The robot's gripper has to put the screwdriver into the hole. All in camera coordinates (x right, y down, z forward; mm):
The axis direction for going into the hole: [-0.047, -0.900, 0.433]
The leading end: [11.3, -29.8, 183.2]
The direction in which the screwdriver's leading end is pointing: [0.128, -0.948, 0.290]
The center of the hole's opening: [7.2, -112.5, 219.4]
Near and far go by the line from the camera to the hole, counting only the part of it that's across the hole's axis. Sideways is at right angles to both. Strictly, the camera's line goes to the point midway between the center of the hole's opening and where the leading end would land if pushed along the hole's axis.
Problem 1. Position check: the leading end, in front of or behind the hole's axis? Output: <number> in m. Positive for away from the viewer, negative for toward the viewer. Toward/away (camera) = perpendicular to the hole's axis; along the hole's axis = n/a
0.0031

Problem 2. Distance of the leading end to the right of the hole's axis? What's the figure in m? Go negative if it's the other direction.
-0.0005

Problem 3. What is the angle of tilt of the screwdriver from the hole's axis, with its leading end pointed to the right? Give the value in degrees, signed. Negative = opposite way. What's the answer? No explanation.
10.9

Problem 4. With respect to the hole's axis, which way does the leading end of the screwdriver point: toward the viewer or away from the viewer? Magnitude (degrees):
Toward, 7.6 degrees
